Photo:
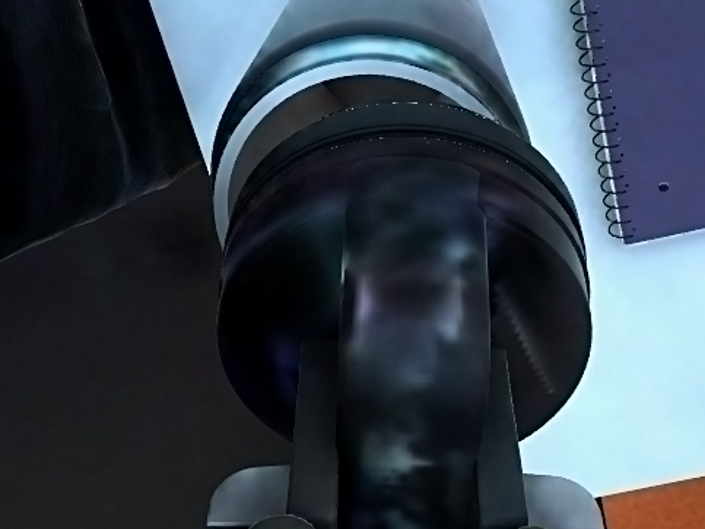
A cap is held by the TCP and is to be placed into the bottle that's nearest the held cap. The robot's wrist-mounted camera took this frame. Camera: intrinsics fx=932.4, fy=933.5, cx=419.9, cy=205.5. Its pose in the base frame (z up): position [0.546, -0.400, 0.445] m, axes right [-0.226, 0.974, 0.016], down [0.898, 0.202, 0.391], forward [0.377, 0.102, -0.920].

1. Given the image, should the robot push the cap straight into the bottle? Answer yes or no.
No. Tilt the cap's tail end 13° closer to the camera, pivoting on its leading end. Shift the cap 8 mm left and 3 mm farther from the camera. Then guide it straight in.

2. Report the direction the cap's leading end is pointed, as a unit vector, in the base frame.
[-0.22, -0.04, -0.97]

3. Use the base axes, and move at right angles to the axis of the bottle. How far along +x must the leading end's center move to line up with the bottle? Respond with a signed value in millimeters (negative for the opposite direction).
5

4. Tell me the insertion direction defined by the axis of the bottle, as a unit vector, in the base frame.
[0.00, 0.00, -1.00]

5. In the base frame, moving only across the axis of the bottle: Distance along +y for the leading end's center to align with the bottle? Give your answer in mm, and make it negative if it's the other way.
-8
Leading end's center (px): [405, 232]
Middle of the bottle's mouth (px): [370, 213]
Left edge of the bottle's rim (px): [226, 207]
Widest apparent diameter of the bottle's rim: 286 px
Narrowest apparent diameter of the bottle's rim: 261 px
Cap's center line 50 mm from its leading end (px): [403, 399]
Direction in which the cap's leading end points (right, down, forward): [-0.01, -0.59, 0.81]
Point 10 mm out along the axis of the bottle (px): [369, 230]
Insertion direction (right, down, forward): [-0.02, -0.39, 0.92]

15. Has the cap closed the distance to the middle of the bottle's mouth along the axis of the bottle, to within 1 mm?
No
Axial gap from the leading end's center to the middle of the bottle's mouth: 18 mm
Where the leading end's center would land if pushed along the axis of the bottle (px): [405, 202]
